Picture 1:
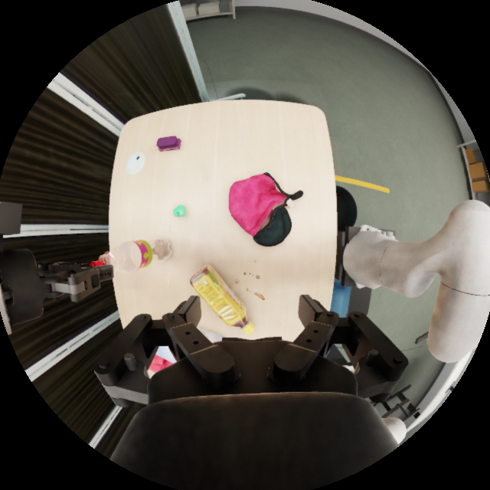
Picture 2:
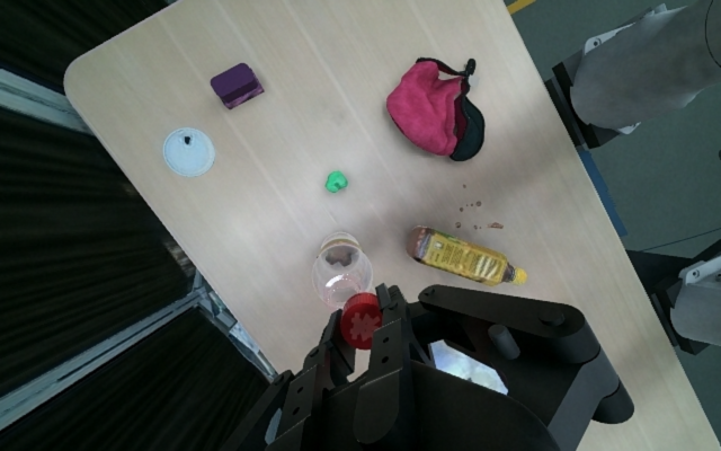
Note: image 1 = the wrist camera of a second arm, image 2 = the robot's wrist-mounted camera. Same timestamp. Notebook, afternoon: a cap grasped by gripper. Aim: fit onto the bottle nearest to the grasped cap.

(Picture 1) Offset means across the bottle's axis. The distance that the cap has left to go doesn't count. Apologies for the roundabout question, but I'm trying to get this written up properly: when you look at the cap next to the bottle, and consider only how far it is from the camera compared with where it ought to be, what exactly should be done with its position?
Move it farther from the camera
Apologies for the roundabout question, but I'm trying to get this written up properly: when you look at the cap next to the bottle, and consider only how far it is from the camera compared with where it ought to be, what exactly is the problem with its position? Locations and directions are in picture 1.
It's too close to the camera
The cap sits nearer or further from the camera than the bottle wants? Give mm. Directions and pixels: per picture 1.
Nearer, 7.0 mm.
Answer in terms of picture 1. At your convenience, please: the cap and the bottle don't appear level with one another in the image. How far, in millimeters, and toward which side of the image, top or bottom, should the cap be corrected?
Toward the top, 10.4 mm
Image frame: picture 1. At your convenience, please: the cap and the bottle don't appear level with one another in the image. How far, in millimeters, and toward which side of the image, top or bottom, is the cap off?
Toward the bottom, 10.4 mm
